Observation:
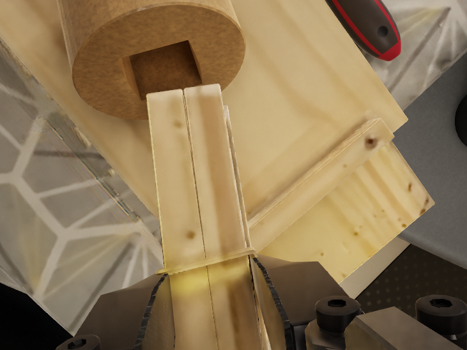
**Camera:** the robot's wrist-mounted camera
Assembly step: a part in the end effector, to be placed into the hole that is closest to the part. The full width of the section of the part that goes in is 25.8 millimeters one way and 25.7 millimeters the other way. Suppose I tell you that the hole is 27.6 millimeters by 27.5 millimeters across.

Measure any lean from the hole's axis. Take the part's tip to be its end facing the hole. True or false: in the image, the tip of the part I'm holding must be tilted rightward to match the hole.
False

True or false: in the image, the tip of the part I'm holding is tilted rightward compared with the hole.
True

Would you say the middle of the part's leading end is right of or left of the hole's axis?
Right

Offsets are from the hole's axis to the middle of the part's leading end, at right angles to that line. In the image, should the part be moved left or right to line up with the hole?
Left

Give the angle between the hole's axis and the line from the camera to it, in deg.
53.7°

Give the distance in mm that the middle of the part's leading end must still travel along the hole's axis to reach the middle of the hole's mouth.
20.3 mm

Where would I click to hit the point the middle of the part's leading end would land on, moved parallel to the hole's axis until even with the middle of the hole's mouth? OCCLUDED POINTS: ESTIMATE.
(175, 60)

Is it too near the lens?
Yes

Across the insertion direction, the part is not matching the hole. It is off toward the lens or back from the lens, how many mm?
Toward the lens, 4.7 mm.

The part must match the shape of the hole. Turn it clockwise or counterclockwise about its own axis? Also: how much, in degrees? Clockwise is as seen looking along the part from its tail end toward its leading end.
Counterclockwise, 0.9°

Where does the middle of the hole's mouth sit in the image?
(163, 72)

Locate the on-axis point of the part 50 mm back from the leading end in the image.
(210, 251)

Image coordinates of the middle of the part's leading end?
(190, 107)

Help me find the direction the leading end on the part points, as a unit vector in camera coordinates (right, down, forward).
[-0.15, -0.93, 0.33]

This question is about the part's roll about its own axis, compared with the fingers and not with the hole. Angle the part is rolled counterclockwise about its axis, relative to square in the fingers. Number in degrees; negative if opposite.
-0.2
